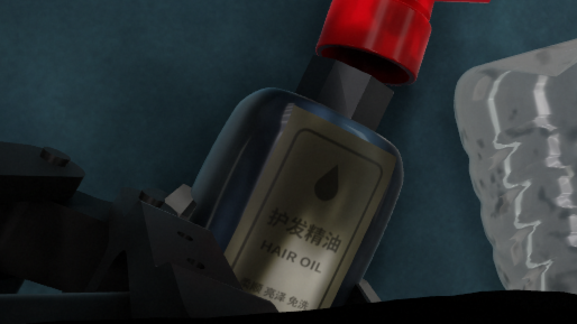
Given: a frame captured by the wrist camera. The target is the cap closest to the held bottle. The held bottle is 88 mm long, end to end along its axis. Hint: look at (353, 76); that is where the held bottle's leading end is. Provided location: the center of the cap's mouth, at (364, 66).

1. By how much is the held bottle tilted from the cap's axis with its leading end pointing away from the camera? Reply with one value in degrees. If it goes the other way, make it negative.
-4
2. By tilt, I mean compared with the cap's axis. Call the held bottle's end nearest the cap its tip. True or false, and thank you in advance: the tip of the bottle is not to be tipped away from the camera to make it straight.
False
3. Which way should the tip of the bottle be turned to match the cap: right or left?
Left
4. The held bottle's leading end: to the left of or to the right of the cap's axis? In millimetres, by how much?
left, 2.3 mm
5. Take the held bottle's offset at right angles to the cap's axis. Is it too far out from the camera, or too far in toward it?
Too far in toward the camera, 8.8 mm.
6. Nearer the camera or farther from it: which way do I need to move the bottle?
Farther from it.
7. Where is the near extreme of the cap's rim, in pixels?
(369, 52)
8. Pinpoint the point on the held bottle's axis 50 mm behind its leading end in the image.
(275, 237)
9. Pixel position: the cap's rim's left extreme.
(320, 52)
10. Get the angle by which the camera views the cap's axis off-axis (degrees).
74°
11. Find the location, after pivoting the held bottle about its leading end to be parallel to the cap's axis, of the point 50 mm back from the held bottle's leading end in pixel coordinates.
(296, 248)
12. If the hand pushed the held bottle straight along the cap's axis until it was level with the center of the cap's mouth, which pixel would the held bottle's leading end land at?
(359, 55)
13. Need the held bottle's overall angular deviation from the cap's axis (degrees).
9°
